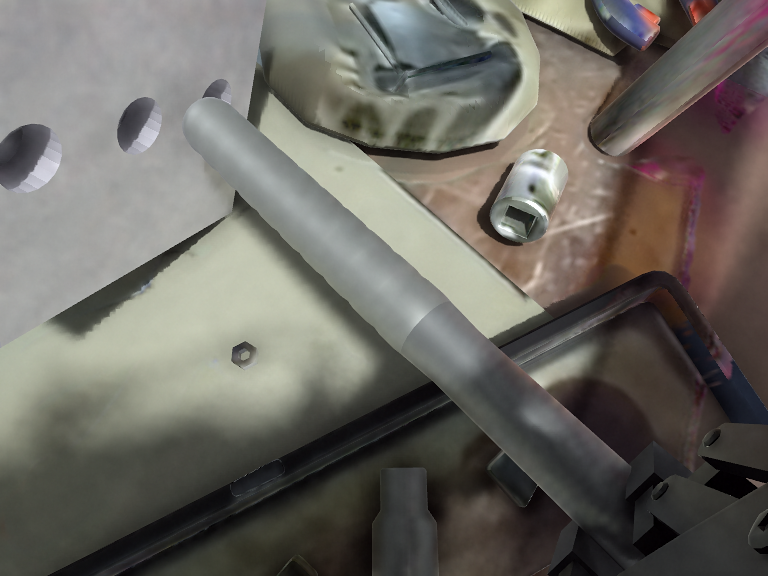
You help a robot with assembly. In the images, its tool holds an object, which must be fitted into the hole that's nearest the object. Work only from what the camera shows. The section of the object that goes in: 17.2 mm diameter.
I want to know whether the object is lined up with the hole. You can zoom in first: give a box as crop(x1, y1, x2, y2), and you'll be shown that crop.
crop(60, 0, 400, 340)
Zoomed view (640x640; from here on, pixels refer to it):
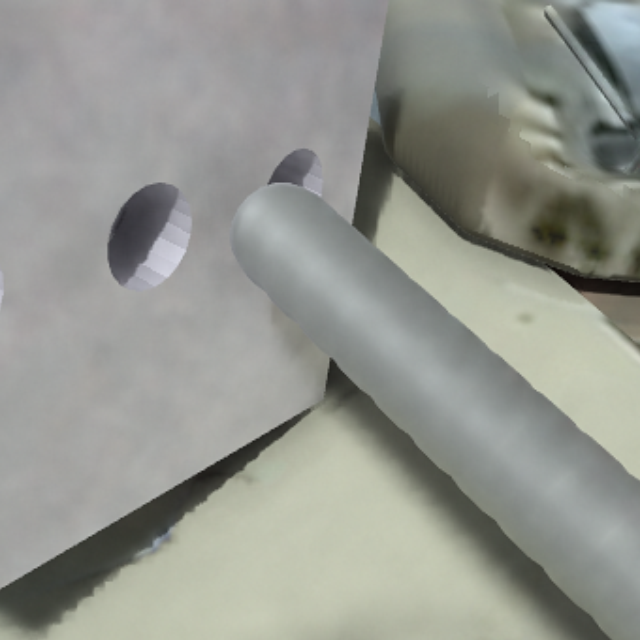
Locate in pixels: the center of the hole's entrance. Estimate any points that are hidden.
[151, 238]
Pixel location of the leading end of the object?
[271, 224]
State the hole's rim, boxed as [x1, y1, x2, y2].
[107, 182, 191, 290]
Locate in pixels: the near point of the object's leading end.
[235, 200]
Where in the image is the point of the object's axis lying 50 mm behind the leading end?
[458, 400]
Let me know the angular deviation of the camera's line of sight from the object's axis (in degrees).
41 degrees
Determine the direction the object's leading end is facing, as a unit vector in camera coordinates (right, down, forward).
[-0.67, -0.63, 0.39]
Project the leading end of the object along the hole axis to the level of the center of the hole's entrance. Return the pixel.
[192, 184]
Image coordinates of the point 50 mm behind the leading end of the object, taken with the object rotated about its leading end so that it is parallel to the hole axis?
[538, 359]
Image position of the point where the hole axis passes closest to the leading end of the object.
[231, 279]
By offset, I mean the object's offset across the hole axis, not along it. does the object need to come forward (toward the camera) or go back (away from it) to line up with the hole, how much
forward, 3.8 mm
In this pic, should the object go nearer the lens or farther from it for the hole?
Nearer
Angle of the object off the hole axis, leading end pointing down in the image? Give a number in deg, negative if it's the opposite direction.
-13
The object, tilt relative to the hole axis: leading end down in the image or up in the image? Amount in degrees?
up, 13 degrees
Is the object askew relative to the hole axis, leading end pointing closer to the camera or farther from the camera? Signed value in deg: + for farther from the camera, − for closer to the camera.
18
